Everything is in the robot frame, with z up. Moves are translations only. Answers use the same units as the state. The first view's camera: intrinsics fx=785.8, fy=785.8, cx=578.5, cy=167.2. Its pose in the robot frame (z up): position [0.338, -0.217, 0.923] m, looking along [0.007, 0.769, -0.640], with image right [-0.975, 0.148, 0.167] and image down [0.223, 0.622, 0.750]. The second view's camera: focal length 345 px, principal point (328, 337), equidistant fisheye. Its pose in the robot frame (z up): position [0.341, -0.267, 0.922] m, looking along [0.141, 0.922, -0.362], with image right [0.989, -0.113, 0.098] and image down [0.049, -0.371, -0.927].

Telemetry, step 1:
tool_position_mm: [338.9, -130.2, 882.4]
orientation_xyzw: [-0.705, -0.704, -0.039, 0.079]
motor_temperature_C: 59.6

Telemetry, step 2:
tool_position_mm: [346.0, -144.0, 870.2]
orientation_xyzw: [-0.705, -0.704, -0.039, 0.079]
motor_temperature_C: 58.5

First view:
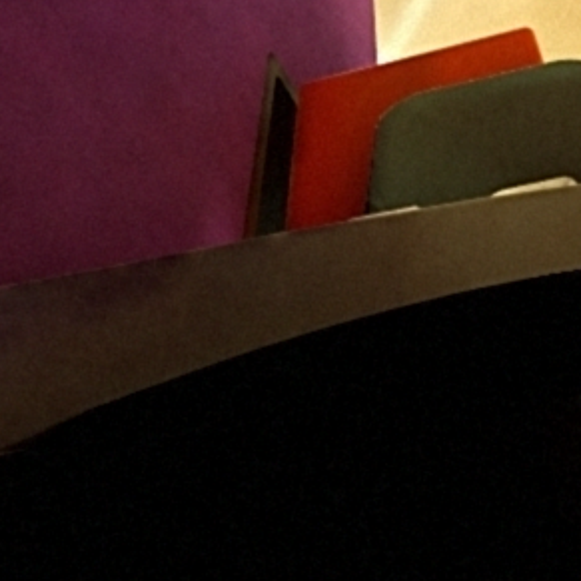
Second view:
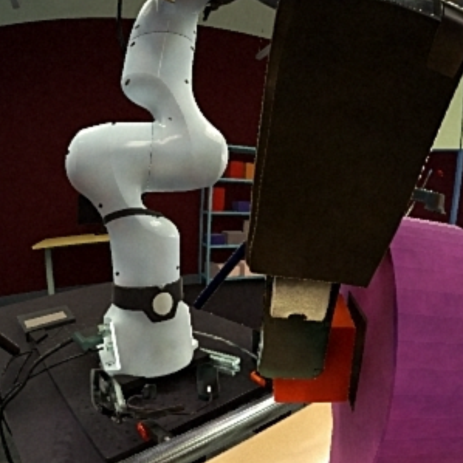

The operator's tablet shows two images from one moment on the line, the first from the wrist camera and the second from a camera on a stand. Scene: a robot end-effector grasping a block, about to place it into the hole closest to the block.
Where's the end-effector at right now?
[346.0, -144.0, 870.2]
